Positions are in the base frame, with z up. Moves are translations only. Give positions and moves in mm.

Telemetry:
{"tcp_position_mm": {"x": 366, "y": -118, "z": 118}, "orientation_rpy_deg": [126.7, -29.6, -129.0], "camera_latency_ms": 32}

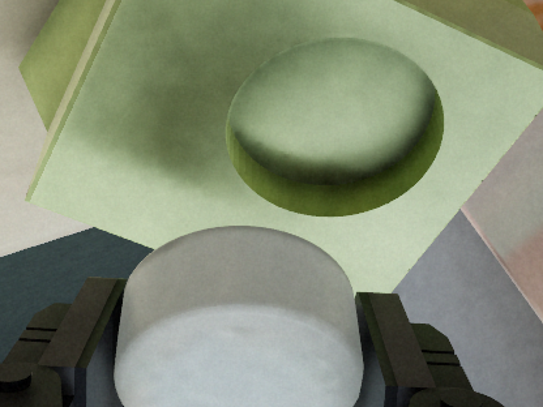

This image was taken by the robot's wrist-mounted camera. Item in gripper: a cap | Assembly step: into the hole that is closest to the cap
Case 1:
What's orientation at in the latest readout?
[126.7, -29.6, -129.0]
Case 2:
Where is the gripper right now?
{"x": 366, "y": -118, "z": 118}
